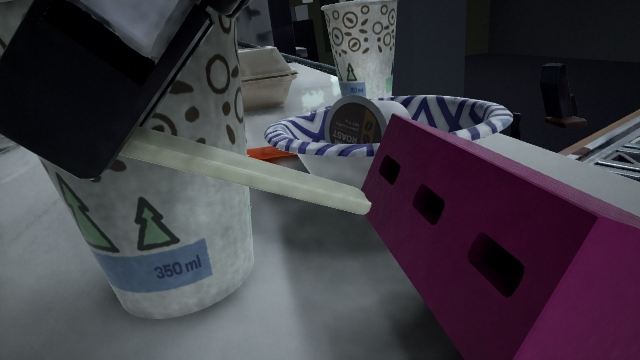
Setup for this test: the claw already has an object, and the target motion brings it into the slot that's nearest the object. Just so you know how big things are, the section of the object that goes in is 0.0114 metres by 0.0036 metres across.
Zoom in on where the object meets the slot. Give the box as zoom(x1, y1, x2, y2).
zoom(190, 30, 520, 360)
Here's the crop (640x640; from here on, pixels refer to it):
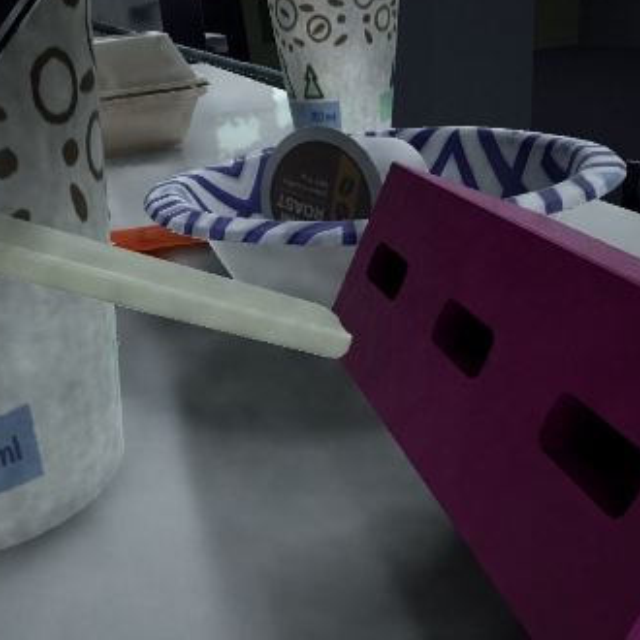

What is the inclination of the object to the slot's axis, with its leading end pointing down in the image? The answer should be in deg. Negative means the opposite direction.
-1

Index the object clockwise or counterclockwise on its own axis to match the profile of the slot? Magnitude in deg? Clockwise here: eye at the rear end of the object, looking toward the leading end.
1° counterclockwise

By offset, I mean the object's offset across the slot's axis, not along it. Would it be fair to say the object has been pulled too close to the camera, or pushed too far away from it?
pulled
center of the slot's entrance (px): (460, 336)
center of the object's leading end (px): (341, 334)
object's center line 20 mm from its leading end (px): (192, 294)
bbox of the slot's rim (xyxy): [428, 294, 498, 384]
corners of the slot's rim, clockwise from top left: (448, 294), (498, 335), (475, 384), (428, 337)
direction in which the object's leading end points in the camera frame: [0.93, 0.26, 0.28]
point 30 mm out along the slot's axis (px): (255, 276)
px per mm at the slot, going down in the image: 7.4
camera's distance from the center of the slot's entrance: 10.5 cm
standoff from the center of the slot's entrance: 17.2 mm
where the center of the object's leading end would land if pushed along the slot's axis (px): (455, 366)
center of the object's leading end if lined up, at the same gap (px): (347, 303)
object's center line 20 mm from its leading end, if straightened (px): (192, 292)
